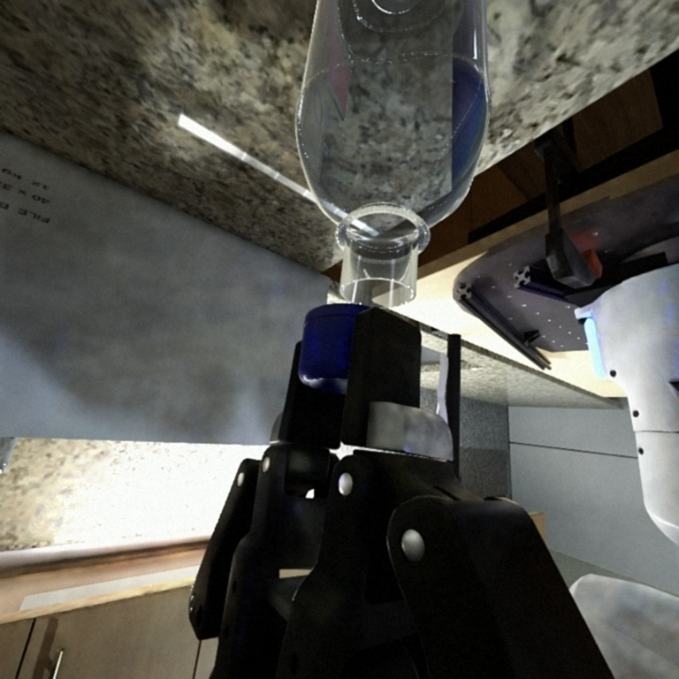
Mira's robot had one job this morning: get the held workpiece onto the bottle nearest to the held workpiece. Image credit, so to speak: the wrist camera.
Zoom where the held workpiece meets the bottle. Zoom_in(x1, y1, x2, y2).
zoom_in(250, 220, 460, 430)
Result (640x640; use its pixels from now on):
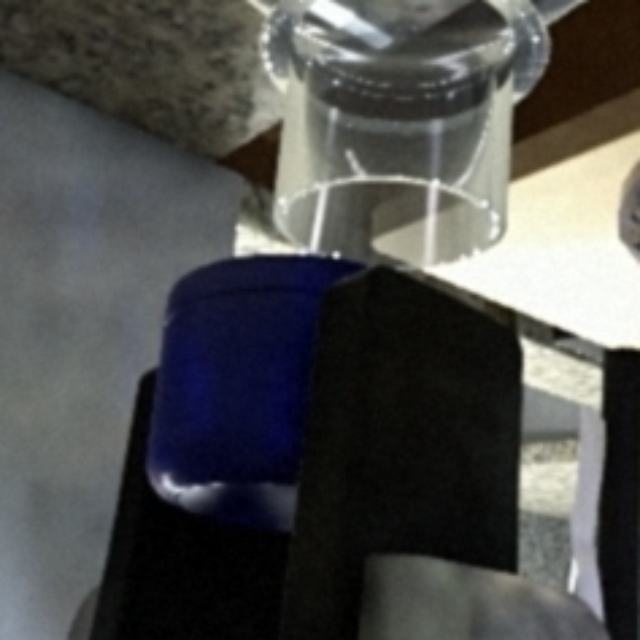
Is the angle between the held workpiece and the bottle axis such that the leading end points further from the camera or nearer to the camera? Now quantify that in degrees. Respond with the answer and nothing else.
6° further
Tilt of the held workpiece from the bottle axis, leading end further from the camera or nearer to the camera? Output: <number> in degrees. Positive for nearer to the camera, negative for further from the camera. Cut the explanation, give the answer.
-6
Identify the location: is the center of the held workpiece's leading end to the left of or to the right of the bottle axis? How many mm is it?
8.6 mm left
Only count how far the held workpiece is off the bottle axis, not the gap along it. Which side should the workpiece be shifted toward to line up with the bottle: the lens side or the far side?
the lens side
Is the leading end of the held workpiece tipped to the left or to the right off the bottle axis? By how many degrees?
1° left
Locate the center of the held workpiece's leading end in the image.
[302, 316]
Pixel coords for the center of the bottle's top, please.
[387, 226]
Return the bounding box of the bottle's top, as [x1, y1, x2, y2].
[272, 171, 506, 269]
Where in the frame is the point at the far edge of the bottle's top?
[379, 268]
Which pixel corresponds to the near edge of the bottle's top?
[398, 171]
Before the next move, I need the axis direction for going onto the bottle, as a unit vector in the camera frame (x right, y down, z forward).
[0.10, -0.96, 0.26]
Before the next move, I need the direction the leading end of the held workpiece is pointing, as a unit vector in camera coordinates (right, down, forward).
[0.09, -0.93, 0.36]
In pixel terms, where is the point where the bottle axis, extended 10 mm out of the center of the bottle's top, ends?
[381, 312]
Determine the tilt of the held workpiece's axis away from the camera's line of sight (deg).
66
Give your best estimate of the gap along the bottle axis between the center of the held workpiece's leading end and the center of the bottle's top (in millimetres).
9.2
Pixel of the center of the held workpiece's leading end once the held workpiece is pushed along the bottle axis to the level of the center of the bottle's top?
[309, 241]
